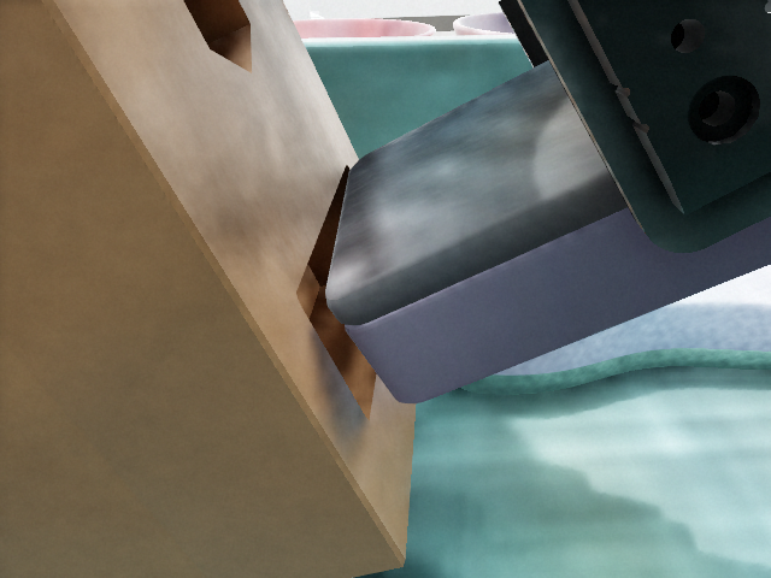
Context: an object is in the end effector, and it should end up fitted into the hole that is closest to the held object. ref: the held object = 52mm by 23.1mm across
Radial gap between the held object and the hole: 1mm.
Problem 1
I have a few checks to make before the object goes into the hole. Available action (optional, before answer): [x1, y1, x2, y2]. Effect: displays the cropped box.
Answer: [190, 50, 660, 520]
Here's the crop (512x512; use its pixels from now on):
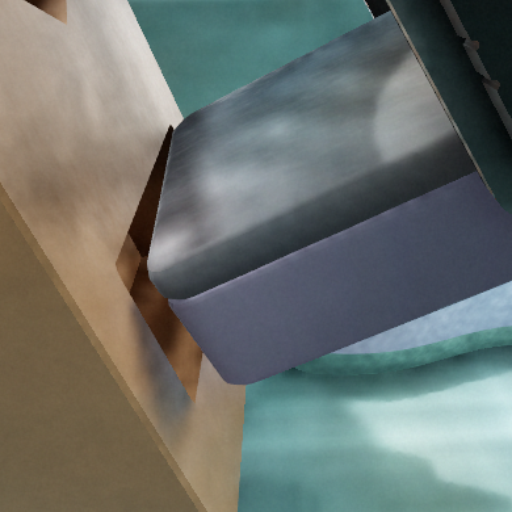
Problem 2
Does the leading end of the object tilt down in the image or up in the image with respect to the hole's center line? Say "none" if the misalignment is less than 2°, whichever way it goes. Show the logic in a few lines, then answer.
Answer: Leading end at [193, 241]
30 mm back along its center line: [362, 163]
If it were straight, that would be at [368, 180]
The difference has a component of 18.6 px up in the image
At about 6.49 px/mm, that's 18.6 / 6.49 = 2.9 mm
Its tail end leans asin(2.9 / 30) = 6° that way, so its leading end points down in the image
Final answer: down
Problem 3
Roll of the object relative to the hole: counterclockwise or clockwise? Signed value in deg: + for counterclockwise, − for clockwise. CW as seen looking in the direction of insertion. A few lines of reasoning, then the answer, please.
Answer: Across its leading end, its midline runs from [157, 187] to [226, 291]
Matched to the hole, that would run from [157, 185] to [226, 293]
So it's rolled about 3° counterclockwise
Final answer: 3
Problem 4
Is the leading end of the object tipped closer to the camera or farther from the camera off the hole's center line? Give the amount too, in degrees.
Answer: farther, 1°
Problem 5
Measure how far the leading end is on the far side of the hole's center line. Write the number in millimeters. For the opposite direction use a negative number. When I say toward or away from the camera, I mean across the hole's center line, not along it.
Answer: -1.7
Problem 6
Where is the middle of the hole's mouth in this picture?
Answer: [180, 243]
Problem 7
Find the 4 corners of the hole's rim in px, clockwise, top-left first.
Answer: [170, 122], [222, 228], [194, 405], [114, 267]
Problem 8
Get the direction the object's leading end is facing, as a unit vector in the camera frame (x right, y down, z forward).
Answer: [-0.87, 0.39, 0.29]
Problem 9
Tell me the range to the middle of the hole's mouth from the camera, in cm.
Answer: 12.2 cm
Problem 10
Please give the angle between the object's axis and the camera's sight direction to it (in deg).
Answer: 72°
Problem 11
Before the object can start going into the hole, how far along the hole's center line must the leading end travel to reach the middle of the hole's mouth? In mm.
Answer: 2.8 mm
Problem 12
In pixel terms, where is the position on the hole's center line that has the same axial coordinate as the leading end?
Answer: [195, 238]
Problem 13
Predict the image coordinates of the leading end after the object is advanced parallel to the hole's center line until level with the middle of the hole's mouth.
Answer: [178, 246]
